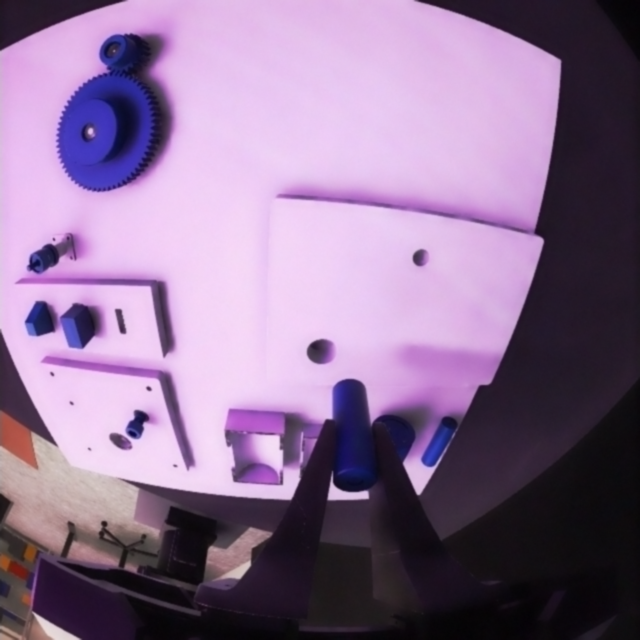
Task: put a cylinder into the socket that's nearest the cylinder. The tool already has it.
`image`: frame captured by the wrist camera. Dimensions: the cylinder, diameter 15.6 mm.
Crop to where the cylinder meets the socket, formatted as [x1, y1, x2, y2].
[240, 320, 450, 530]
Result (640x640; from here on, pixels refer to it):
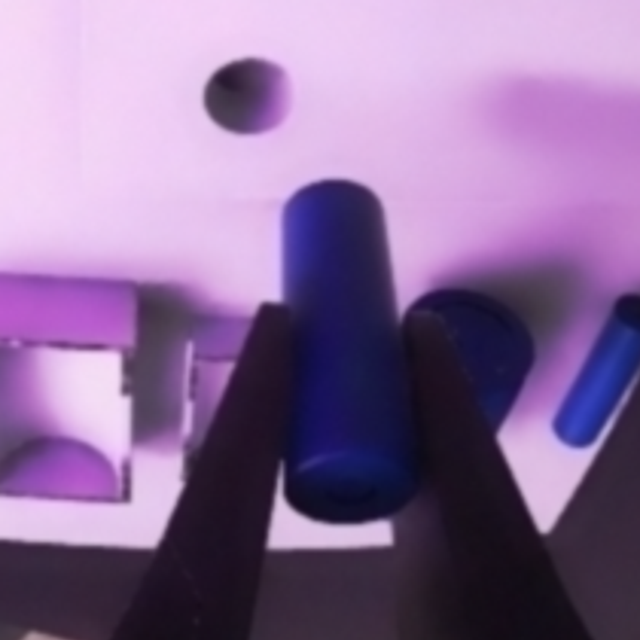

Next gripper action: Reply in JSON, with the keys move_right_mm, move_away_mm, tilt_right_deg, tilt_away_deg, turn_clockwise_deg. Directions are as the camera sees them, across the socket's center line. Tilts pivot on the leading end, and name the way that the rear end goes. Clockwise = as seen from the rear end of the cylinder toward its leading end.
{"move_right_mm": -10.6, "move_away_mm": 2.6, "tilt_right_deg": 4, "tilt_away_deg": 2, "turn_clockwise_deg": 0}

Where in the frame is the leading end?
(332, 217)

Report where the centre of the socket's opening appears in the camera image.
(250, 97)

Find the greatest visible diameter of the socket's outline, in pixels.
92 px

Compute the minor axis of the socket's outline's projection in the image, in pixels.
75 px

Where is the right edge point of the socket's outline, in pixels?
(297, 91)

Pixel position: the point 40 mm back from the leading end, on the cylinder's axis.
(347, 431)

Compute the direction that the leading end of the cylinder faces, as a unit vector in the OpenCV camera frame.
[0.02, -0.47, 0.88]

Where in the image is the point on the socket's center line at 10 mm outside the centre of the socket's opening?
(253, 131)

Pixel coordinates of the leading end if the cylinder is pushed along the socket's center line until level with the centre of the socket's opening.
(307, 77)
